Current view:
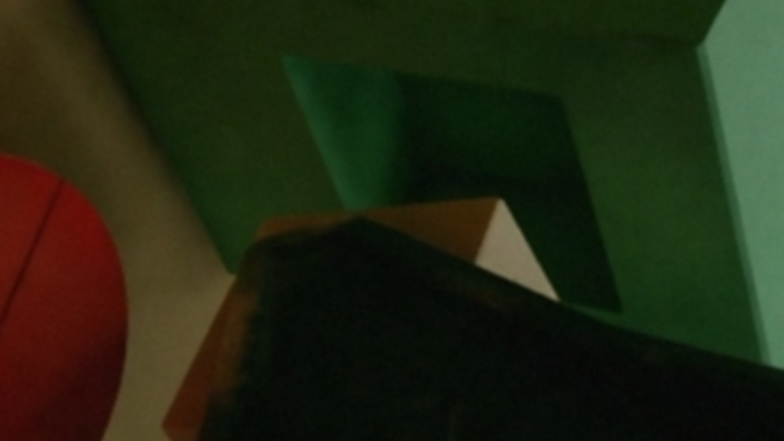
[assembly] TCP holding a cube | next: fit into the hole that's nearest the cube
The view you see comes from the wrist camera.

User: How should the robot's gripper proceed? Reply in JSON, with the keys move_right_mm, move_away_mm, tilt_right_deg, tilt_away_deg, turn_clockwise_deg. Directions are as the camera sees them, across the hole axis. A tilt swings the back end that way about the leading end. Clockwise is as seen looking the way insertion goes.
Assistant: {"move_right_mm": -4.7, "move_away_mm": -2.5, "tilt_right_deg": -7, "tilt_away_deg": 6, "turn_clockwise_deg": 10}
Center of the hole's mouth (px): [452, 185]
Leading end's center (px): [434, 296]
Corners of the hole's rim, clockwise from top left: [278, 54], [561, 95], [624, 315], [365, 258]
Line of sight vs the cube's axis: 54°
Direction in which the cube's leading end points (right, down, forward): [0.32, -0.67, 0.67]
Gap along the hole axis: 12.5 mm
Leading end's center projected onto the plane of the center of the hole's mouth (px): [481, 217]
